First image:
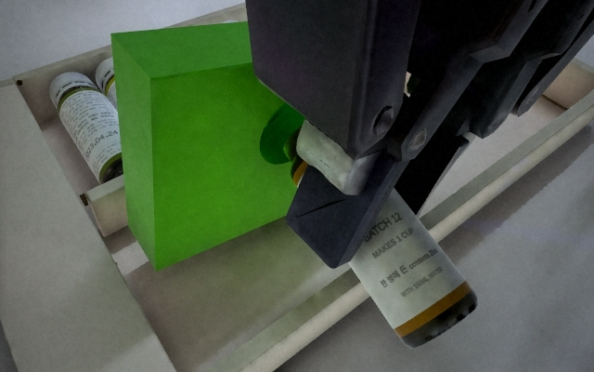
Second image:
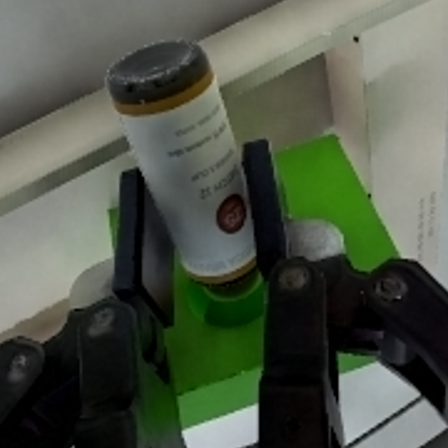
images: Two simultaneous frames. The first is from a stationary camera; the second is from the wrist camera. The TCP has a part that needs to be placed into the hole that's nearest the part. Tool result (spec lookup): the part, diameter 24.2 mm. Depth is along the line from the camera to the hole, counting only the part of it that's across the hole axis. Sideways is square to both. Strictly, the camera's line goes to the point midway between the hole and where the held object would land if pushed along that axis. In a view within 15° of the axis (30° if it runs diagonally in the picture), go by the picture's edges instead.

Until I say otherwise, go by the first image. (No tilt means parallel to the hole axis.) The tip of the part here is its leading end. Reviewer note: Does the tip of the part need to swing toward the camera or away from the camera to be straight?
The tip needs to swing 8.3° away from the camera.
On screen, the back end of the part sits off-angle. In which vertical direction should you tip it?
Up
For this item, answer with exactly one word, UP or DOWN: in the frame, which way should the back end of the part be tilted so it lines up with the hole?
UP
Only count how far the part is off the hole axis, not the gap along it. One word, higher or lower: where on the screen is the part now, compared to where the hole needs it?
higher
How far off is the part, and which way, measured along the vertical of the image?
1.2 mm toward the top
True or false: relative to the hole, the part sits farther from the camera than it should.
False
